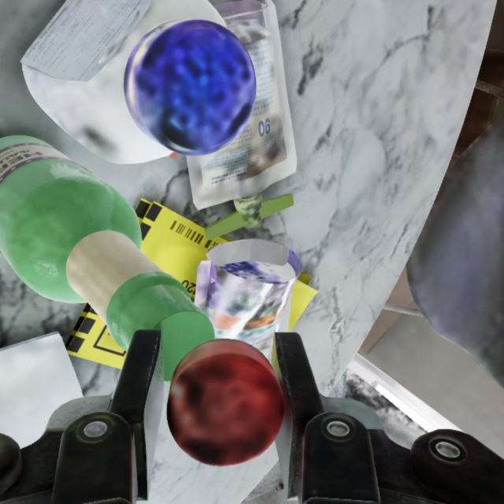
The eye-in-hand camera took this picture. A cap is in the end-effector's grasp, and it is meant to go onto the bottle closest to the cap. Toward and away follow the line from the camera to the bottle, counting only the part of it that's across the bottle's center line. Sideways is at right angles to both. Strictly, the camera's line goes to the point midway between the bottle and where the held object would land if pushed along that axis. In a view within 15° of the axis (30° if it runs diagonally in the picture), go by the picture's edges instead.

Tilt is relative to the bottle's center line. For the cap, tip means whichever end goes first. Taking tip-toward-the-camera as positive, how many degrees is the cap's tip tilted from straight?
-28 degrees

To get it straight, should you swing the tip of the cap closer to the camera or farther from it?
closer

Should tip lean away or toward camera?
toward

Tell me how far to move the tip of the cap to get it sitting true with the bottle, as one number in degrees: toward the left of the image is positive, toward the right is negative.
11°

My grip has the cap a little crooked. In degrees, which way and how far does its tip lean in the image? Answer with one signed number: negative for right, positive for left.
-11°

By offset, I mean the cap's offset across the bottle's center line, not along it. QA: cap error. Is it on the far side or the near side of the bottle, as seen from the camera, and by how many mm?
Near side, 2.9 mm
